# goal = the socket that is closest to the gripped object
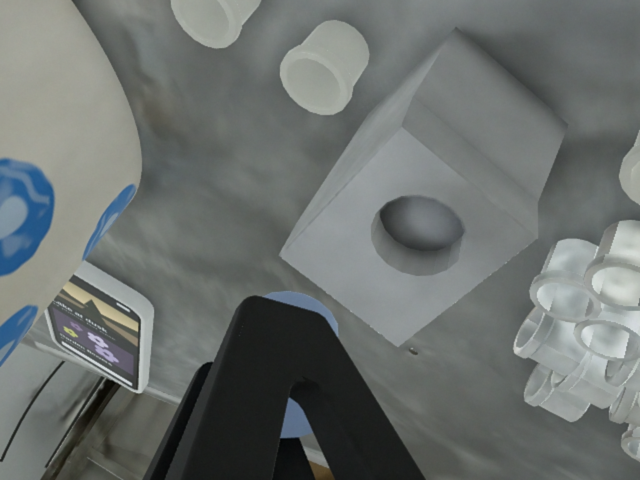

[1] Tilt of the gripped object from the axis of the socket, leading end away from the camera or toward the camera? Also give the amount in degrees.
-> 1° toward

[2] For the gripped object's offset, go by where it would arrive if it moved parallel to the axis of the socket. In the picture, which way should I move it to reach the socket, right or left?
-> right

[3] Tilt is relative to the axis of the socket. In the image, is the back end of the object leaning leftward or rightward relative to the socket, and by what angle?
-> Rightward, 6°

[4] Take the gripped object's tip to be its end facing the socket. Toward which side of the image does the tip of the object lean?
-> Left

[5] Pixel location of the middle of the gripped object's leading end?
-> (292, 326)

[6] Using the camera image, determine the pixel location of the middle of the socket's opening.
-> (417, 236)

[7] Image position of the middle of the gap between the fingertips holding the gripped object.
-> (257, 339)

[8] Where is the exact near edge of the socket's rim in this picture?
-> (433, 197)

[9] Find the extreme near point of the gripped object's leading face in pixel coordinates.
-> (302, 291)

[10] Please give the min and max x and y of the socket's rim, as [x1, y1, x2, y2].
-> [370, 195, 465, 275]

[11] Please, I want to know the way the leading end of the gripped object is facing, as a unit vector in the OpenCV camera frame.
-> [0.15, -0.57, 0.81]

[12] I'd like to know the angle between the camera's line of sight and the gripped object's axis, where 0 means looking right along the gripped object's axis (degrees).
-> 44

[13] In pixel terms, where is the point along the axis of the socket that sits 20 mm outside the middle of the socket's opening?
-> (403, 291)

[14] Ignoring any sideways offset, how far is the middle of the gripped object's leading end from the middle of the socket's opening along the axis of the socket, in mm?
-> 35.7 mm

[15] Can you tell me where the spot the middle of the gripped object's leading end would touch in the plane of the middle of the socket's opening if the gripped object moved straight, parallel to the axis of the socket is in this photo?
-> (339, 224)

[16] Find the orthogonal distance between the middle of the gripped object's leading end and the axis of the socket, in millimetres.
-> 17.4
